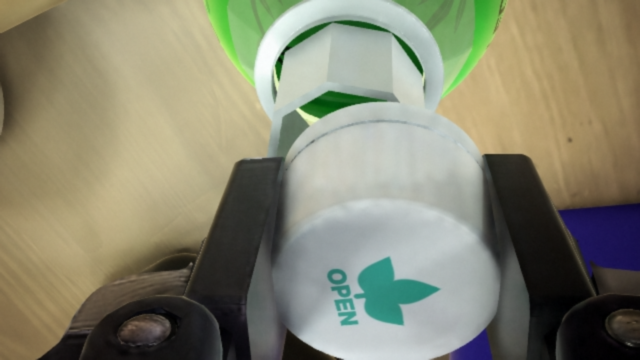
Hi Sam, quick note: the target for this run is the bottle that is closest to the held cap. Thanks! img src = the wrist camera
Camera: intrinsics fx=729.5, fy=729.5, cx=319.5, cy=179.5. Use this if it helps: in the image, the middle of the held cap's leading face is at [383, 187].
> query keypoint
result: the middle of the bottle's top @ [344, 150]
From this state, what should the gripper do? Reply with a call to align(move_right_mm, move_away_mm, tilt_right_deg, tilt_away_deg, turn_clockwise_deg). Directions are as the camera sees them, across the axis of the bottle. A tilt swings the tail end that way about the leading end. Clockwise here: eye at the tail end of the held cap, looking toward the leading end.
align(-5.9, -1.7, 0, 1, 0)
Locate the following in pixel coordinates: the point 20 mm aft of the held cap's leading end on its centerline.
[383, 289]
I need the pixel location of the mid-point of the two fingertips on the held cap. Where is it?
[382, 214]
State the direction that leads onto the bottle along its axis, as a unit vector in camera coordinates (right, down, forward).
[0.06, -0.65, 0.76]
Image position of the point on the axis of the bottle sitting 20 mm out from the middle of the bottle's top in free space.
[338, 245]
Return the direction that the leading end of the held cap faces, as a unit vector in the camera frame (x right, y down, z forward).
[0.07, -0.63, 0.77]
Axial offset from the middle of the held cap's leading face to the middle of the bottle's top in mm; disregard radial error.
6.3 mm
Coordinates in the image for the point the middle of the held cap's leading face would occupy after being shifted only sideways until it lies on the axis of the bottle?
[342, 177]
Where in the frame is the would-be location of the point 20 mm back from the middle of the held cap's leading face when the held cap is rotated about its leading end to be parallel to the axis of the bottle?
[383, 292]
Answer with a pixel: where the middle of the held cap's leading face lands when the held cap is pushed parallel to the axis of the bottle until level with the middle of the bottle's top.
[383, 159]
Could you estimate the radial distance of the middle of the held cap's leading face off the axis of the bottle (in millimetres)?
6.1 mm
